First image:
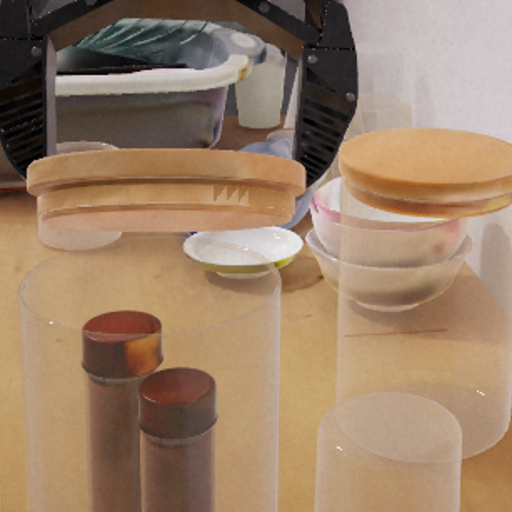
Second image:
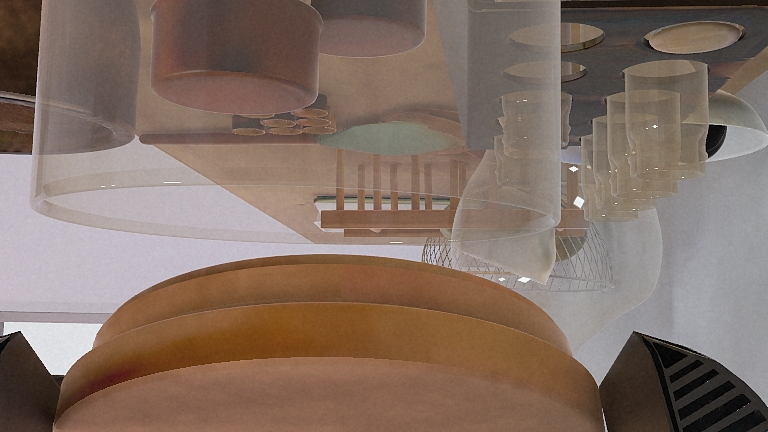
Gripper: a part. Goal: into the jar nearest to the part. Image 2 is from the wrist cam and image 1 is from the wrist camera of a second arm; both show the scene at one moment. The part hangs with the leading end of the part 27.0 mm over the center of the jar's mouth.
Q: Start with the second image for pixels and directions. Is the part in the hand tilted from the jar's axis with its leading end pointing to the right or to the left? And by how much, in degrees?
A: 0°

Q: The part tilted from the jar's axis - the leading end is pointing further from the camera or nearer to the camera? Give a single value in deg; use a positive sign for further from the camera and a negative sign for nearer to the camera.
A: 25

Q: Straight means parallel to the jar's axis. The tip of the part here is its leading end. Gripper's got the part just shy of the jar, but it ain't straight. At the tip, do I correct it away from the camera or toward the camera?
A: Toward

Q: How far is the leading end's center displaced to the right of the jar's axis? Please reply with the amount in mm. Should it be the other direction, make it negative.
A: 7.3

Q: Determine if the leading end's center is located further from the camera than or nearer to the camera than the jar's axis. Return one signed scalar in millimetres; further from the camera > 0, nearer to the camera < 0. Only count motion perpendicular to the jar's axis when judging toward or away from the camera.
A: 9.3

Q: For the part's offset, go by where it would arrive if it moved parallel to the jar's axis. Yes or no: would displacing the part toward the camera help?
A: Yes

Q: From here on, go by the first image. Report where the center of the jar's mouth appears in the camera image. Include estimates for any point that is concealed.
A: [152, 280]

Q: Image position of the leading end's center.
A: [169, 222]

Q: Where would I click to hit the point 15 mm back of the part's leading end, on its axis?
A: [169, 182]

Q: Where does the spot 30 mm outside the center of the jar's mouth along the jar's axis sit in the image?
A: [151, 206]

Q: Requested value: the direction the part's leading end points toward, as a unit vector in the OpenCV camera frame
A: [0.02, 0.98, -0.18]

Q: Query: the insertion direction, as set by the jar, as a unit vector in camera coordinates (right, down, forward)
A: [-0.04, 0.97, 0.25]

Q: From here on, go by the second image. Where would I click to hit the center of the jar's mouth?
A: [302, 222]

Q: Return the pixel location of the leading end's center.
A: [335, 361]

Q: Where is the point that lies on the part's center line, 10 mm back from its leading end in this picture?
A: [334, 409]

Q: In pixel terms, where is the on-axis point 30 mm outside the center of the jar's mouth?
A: [297, 379]

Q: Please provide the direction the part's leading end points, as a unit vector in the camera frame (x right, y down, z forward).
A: [-0.01, -0.85, 0.52]

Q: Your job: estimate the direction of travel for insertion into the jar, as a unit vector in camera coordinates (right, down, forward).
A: [0.02, -0.99, 0.12]

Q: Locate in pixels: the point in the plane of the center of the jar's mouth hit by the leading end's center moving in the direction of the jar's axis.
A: [339, 228]

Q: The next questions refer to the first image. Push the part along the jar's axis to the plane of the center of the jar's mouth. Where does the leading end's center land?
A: [169, 290]

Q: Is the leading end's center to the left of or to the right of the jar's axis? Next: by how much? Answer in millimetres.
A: 6.4 mm right

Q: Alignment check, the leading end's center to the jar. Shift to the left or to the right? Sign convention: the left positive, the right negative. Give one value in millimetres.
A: 6.4
